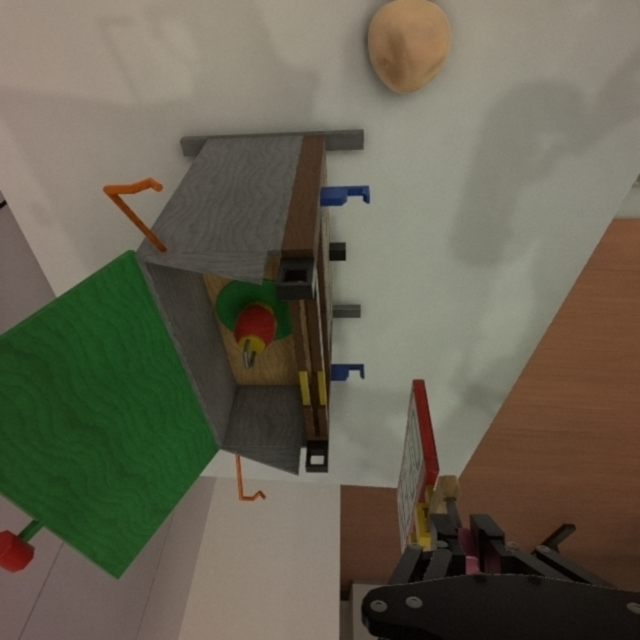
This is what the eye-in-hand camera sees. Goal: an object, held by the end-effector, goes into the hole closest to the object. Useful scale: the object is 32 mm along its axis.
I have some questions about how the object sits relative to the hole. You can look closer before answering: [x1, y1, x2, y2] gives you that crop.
[380, 460, 490, 570]
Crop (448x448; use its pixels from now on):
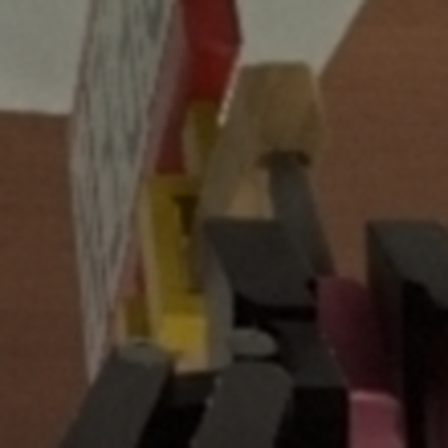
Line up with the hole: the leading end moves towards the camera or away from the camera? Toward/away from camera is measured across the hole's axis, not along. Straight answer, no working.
Away
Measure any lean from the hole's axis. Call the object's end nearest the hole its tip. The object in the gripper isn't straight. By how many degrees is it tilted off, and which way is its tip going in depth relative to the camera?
13°, tip away from the camera
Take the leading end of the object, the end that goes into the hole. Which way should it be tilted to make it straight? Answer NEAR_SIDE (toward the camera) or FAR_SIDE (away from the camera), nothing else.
NEAR_SIDE
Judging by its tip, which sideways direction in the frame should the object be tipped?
Right
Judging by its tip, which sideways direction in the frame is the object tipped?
Left
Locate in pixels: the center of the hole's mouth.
[282, 161]
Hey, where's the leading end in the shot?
[281, 154]
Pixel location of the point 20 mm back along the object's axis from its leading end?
[323, 318]
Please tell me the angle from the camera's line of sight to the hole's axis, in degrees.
67
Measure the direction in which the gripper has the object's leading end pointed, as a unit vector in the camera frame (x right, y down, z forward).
[0.05, -0.50, 0.86]
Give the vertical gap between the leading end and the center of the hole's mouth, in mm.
0.8
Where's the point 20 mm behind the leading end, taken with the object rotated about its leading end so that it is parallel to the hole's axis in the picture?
[314, 339]
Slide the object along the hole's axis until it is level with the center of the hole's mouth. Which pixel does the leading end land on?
[280, 148]
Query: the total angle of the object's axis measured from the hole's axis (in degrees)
13
